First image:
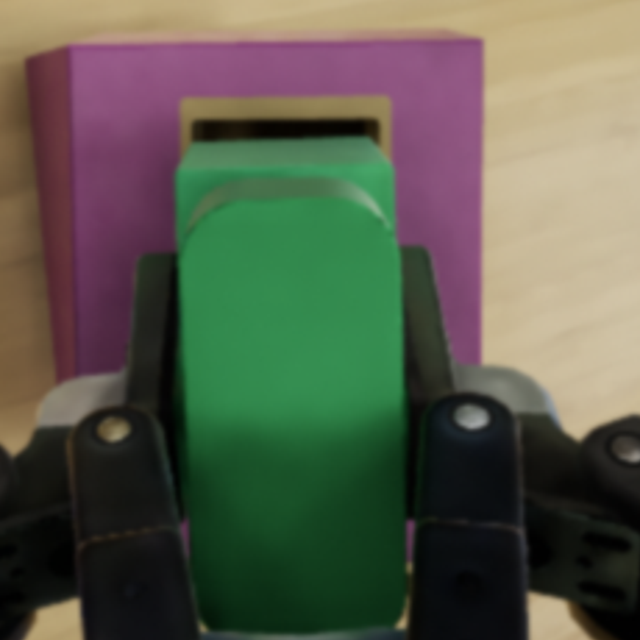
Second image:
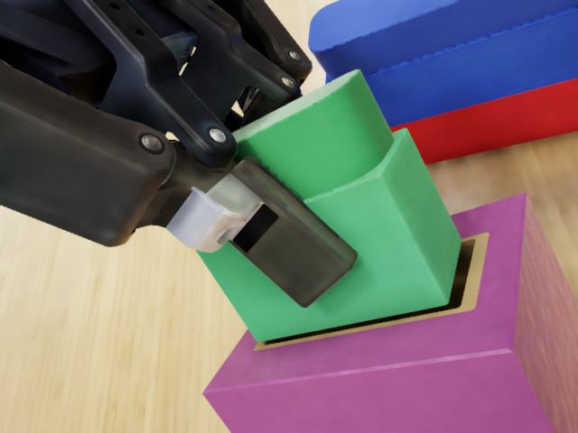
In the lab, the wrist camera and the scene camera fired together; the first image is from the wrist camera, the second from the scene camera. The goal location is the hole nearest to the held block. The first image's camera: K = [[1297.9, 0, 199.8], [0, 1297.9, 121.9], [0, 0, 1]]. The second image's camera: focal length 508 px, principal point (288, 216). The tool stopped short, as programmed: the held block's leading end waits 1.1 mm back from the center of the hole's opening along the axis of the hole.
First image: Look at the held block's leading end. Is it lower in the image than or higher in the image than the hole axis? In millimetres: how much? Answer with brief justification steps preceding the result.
Leading end at (285, 320), hole at (286, 302)
Gap along the axis ≈ 1.1 mm
Pushed straight in, it lands at (285, 319)
Its miss has a component of 16.8 px toward the bottom of the picture
Scale that way ≈ 5.66 px/mm
Offset = 16.8 / 5.66 = 3.0 mm
Final answer: lower, 3.0 mm
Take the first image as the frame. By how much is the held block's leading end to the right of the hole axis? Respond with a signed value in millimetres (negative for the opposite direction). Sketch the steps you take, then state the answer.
Leading end at (285, 320), hole at (286, 302)
Gap along the axis ≈ 1.1 mm
Pushed straight in, it lands at (285, 319)
Its miss has a component of 0.9 px left
Scale that way ≈ 5.79 px/mm
Offset = 0.9 / 5.79 = 0.2 mm
Final answer: -0.2
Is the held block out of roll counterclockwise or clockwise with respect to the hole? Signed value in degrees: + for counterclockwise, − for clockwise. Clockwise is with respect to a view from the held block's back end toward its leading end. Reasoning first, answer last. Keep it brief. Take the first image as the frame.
Across its leading end, its midline runs from (195, 323) to (376, 318)
Matched to the hole, that would run from (195, 321) to (376, 320)
So it's rolled about 1° counterclockwise
Final answer: 1
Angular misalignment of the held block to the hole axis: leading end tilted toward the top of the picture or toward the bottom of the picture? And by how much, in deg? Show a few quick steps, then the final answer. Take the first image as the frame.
Leading end at (285, 320)
50 mm back along its center line: (292, 410)
If it were straight, that would be at (289, 417)
The difference has a component of 6.7 px toward the top of the picture
At about 7.24 px/mm, that's 6.7 / 7.24 = 0.9 mm
Its back end leans asin(0.9 / 50) = 1° that way, so its leading end points toward the bottom of the picture
Final answer: down, 1°
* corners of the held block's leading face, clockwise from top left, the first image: (188, 142), (371, 136), (381, 496), (202, 499)
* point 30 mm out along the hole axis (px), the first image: (288, 351)
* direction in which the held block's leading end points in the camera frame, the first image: [0.05, -0.09, 0.99]
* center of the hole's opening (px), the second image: (365, 294)
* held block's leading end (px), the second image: (355, 292)
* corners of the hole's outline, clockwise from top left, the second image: (302, 285), (476, 238), (460, 307), (263, 345)
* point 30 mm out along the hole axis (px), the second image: (316, 211)
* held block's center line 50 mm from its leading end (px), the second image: (273, 150)
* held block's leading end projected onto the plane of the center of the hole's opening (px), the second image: (357, 295)
